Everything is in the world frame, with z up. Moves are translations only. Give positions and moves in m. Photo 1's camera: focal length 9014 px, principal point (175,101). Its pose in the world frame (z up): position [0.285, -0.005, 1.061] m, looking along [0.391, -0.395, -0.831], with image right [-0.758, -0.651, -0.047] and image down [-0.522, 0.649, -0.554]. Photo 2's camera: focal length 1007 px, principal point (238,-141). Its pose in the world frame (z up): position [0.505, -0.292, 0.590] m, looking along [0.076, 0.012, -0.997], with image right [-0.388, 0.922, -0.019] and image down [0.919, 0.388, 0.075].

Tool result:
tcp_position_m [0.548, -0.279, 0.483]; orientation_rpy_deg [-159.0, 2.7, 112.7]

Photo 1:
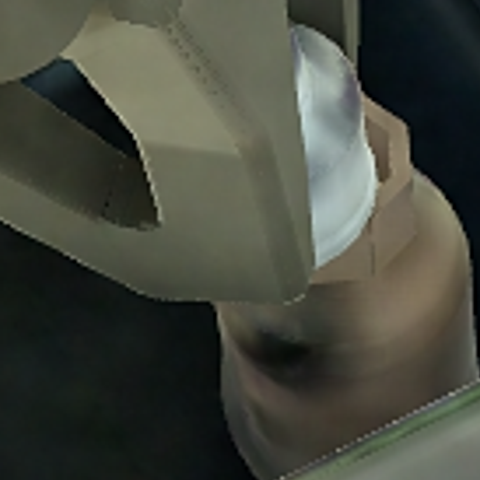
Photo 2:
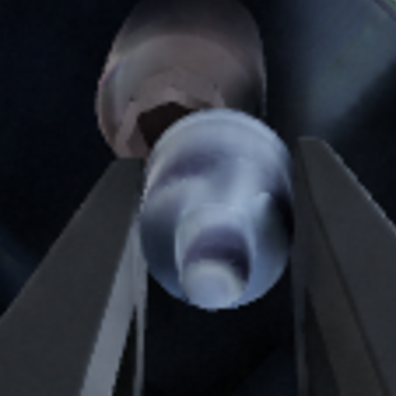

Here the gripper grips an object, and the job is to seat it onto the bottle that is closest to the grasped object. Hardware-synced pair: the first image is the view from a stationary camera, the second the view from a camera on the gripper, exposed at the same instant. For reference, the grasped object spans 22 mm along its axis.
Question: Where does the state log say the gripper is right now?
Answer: [0.548, -0.279, 0.483]
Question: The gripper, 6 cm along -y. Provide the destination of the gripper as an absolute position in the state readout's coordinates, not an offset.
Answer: [0.548, -0.339, 0.483]
